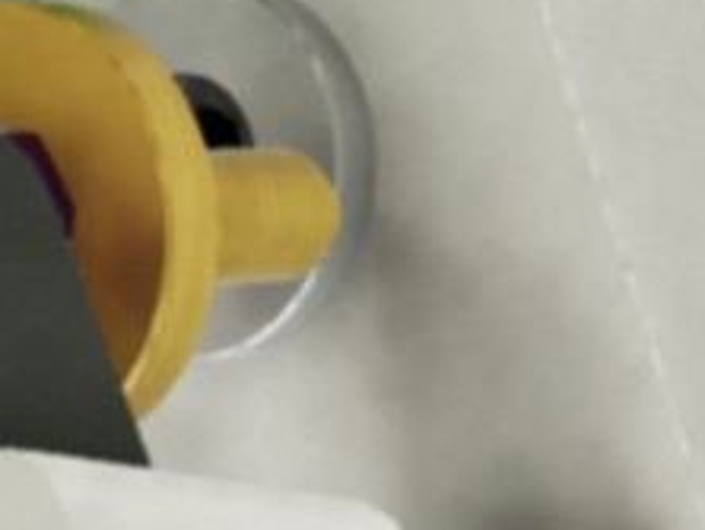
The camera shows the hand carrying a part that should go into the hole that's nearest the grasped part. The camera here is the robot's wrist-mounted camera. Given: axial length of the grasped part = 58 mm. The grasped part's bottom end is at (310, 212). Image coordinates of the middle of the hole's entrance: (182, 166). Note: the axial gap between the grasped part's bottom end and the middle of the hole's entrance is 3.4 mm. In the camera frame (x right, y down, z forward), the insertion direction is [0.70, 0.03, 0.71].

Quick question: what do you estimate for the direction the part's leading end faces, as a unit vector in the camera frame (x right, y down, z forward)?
[0.69, 0.01, 0.72]

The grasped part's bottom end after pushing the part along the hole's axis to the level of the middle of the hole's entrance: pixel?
(342, 211)

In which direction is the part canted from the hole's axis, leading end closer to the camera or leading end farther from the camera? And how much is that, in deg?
Farther, 1°

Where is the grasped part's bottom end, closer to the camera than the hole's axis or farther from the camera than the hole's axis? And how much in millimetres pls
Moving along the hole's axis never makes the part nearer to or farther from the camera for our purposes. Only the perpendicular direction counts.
Closer, 13 mm

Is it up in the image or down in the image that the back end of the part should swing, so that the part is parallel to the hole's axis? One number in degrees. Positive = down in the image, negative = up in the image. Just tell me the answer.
-1

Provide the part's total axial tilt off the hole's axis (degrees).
2°
